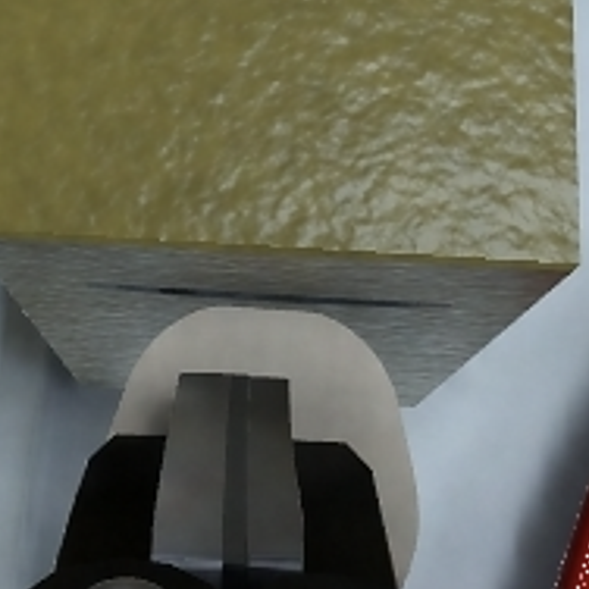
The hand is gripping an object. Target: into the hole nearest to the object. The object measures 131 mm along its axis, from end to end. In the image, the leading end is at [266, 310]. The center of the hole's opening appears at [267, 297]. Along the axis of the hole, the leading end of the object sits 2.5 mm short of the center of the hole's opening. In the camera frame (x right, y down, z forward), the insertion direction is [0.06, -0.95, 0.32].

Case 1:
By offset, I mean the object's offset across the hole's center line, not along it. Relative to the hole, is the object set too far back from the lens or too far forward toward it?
Too far forward toward the lens, 6 mm.
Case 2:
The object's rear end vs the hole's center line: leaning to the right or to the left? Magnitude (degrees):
1° left
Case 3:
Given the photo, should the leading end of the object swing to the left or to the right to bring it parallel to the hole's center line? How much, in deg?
1° left
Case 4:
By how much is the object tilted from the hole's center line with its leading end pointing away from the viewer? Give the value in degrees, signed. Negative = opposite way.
1
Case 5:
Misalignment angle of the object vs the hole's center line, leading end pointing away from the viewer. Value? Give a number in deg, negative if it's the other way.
1
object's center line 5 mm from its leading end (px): [263, 358]
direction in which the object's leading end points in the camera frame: [0.07, -0.94, 0.32]
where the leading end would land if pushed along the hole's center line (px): [267, 286]
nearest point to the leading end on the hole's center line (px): [266, 320]
